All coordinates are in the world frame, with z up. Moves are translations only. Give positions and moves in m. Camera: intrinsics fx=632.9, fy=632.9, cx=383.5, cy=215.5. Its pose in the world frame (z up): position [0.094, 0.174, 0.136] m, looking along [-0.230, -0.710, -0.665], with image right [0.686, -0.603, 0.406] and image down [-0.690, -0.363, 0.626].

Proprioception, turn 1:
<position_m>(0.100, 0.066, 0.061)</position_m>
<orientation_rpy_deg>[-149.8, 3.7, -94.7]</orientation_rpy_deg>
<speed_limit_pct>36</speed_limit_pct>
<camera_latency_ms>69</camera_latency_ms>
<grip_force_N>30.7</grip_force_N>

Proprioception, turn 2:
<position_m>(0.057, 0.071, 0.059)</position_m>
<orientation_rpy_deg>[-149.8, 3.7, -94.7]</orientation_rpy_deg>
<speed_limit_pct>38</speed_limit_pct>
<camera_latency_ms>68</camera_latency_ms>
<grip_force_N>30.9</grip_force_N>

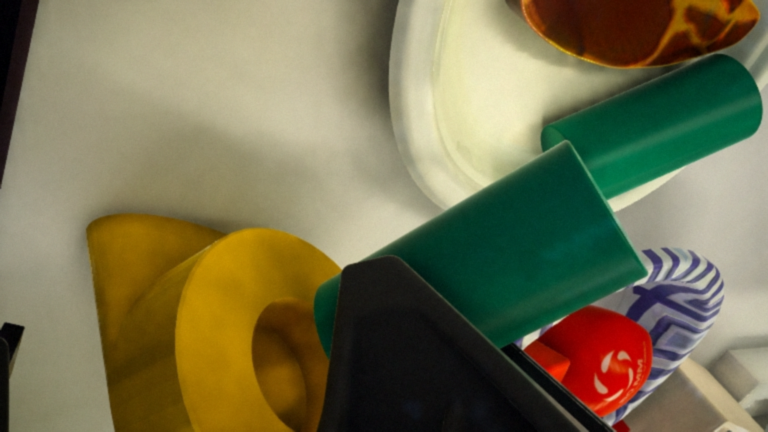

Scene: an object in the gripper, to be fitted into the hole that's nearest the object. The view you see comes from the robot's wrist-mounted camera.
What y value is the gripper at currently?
0.071
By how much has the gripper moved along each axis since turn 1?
(-0.043, 0.005, -0.002)
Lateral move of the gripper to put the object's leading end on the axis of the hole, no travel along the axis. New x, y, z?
(0.057, 0.072, 0.060)
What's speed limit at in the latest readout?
38%
